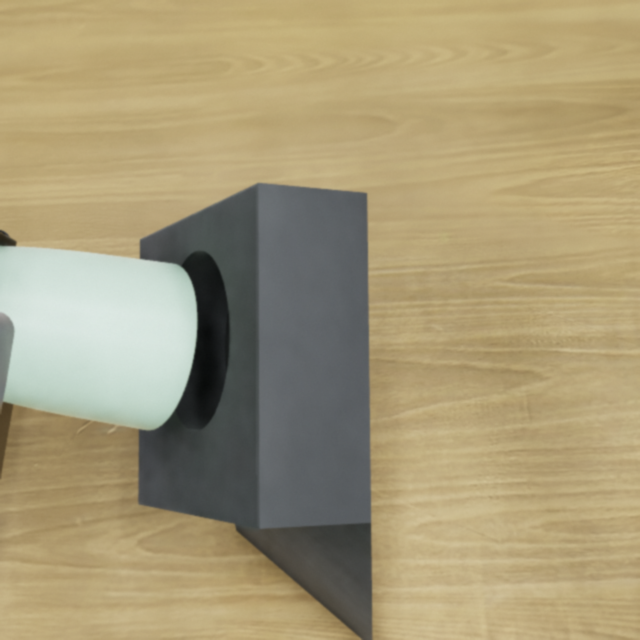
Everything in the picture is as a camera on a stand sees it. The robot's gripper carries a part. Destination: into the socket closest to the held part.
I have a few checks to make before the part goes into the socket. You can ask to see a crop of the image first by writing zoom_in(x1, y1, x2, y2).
zoom_in(0, 240, 290, 530)
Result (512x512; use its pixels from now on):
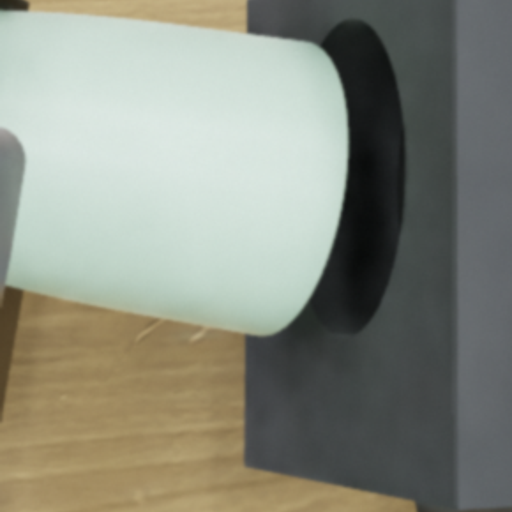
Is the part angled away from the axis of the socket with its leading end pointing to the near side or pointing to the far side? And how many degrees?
4.7° to the far side
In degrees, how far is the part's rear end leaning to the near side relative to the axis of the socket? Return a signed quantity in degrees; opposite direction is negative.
4.7
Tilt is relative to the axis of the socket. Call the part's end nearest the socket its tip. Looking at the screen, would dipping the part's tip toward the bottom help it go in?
No
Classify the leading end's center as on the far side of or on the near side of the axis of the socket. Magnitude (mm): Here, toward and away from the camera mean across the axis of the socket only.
24.6 mm to the far side
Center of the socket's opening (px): (344, 176)
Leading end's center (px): (282, 187)
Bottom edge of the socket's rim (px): (340, 338)
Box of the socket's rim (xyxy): [292, 19, 405, 337]
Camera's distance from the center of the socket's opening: 51.4 cm
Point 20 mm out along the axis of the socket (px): (269, 174)
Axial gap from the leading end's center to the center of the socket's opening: 8.2 mm
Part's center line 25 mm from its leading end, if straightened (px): (189, 185)
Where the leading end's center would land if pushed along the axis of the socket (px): (312, 188)
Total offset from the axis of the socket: 24.8 mm
